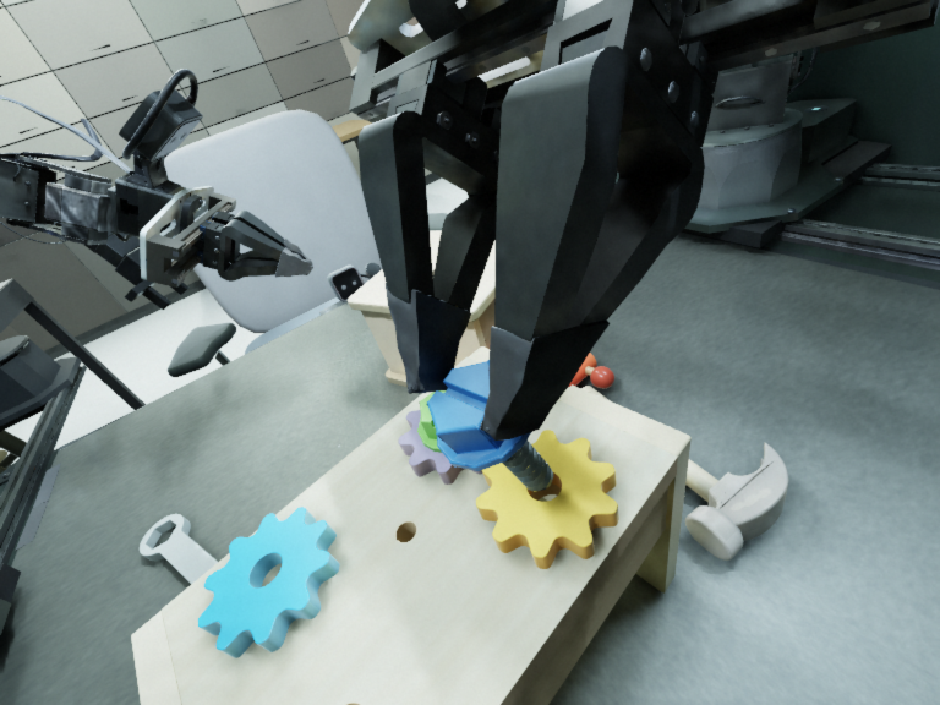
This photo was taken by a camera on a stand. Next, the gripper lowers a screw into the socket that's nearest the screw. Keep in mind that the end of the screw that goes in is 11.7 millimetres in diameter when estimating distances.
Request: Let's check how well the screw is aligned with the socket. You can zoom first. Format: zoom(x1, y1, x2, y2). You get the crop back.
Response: zoom(480, 390, 610, 520)
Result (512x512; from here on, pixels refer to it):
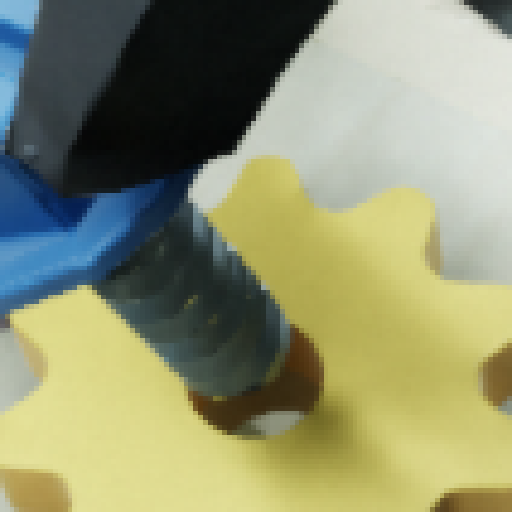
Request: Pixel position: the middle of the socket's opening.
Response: [253, 374]
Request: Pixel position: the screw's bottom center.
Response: [238, 344]
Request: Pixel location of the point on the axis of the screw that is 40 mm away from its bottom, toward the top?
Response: [46, 134]
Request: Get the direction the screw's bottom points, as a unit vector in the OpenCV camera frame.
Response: [0.49, 0.61, 0.62]
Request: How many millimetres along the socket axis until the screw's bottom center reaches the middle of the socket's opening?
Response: 5.1 mm
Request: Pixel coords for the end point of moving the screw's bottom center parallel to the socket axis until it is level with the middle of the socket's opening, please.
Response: [247, 375]
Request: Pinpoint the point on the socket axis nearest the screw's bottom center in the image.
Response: [245, 344]
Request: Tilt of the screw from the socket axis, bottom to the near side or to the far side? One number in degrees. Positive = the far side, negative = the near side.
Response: 5
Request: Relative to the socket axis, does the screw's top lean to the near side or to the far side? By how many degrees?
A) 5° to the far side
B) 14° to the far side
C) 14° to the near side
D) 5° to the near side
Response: D
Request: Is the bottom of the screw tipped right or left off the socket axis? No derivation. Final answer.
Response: Right
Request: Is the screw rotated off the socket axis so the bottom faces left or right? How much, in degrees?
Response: Right, 15°
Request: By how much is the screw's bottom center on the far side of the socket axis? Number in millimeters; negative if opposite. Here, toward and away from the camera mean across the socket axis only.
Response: 0.1
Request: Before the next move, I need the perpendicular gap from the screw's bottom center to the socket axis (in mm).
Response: 0.6 mm
